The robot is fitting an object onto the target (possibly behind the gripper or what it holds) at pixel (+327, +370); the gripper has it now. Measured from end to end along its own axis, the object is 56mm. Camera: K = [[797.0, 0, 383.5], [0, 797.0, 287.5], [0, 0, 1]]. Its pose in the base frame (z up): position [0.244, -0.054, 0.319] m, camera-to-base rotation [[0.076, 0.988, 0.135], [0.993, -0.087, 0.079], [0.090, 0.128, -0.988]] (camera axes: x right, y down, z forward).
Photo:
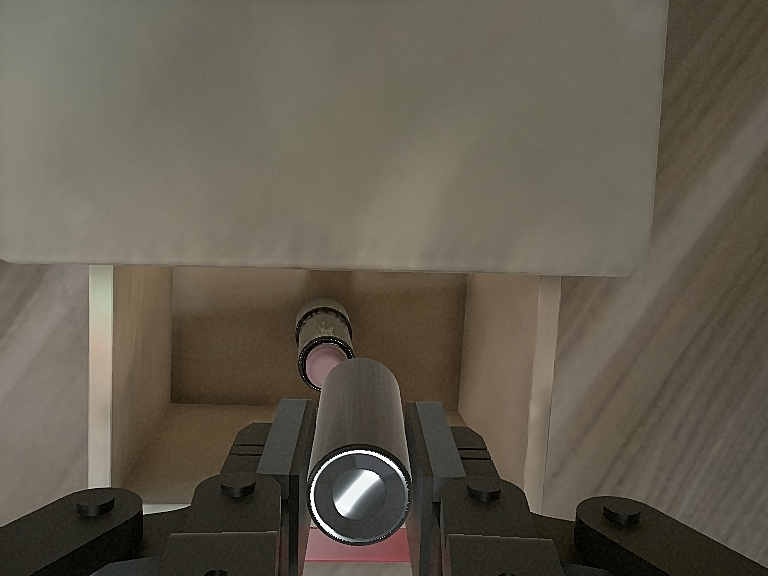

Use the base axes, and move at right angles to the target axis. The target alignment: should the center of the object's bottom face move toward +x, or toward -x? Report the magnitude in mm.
0.9 mm -x
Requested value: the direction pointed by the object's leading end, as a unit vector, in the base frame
[-0.03, 0.07, -1.00]
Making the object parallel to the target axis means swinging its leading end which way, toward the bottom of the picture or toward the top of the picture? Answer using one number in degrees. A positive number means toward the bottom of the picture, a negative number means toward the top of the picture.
+2
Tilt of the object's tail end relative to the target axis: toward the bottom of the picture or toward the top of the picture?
down
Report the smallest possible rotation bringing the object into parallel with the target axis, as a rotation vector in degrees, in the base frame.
[-4, -2, 0]
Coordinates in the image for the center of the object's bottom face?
(360, 395)
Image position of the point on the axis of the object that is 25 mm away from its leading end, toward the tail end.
(360, 432)
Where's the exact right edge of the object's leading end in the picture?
(399, 395)
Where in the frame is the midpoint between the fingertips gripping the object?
(359, 461)
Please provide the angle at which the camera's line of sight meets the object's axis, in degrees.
17
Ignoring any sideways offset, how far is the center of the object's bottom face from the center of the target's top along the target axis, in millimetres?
Can't tell exactly from nearly end-on: roughly 15 to 37 mm. A side view would help.
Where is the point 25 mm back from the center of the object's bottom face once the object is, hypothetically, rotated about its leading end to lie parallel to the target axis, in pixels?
(367, 427)
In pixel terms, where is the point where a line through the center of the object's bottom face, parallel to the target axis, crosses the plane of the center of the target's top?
(354, 371)
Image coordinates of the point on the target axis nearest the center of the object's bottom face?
(329, 395)
